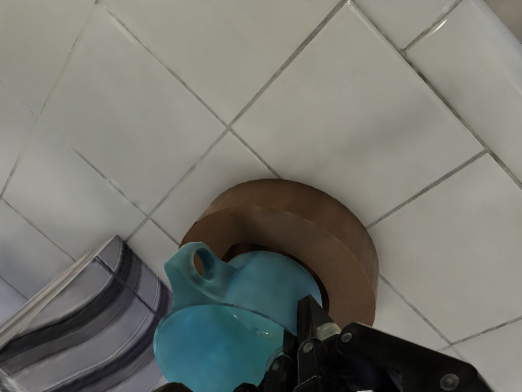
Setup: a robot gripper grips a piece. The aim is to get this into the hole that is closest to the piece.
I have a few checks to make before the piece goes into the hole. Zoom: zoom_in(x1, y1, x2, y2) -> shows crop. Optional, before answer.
zoom_in(180, 152, 420, 392)
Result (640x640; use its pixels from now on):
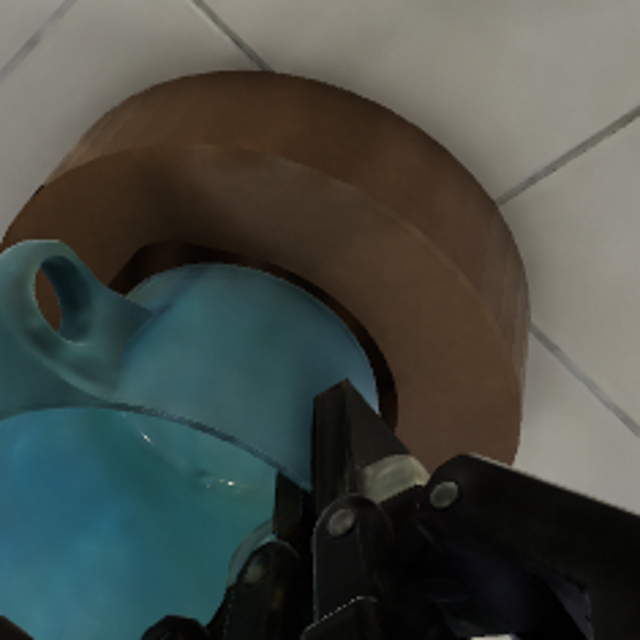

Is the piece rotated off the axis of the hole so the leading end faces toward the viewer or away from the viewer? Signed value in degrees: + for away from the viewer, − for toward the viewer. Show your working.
If it were straight, the piece would be seen about 46° from end-on
It's seen about 45° from end-on
Its back end leans 46 - 45 = 1° toward the viewer, so its leading end points away from the viewer
=> 1

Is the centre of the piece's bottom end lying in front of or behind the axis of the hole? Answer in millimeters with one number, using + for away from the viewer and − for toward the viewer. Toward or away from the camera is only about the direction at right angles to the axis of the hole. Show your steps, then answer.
Leading end at (241,371), hole at (235,384)
Gap along the axis ≈ 3.0 mm
Pushed straight in, it lands at (244,363)
Its miss has a component of 22.8 px toward the viewer
Scale that way ≈ 2.84 px/mm
Offset = 22.8 / 2.84 = 8.0 mm
=> -8.0
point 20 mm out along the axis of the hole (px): (211,441)
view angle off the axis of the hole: 46°
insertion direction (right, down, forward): [0.30, -0.47, 0.83]
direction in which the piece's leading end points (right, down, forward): [0.29, -0.46, 0.84]
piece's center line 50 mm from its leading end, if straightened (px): (173,533)
